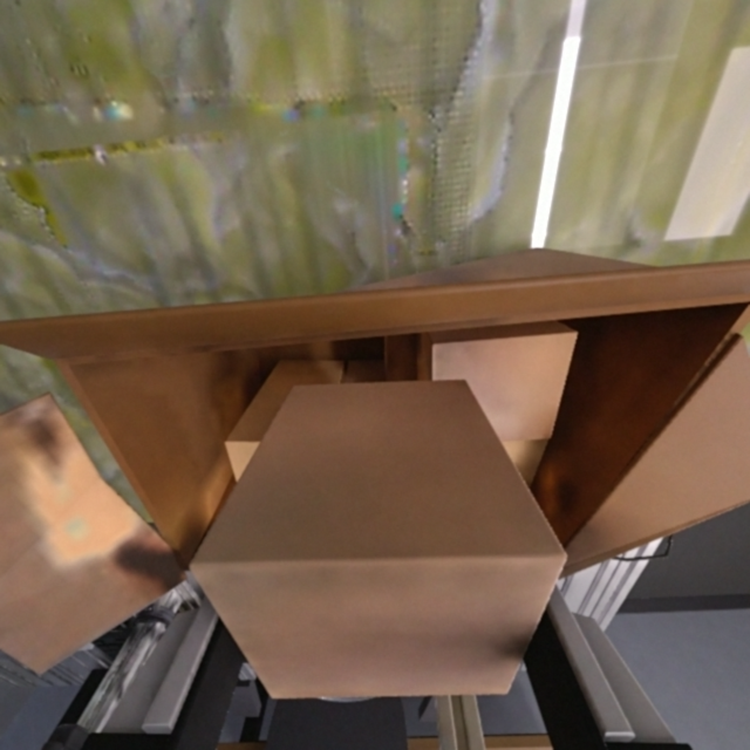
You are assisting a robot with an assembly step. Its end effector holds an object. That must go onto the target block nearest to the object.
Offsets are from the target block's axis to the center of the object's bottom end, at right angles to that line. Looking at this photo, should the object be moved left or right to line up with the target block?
It should be moved right.
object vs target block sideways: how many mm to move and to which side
14.8 mm, right
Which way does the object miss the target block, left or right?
left
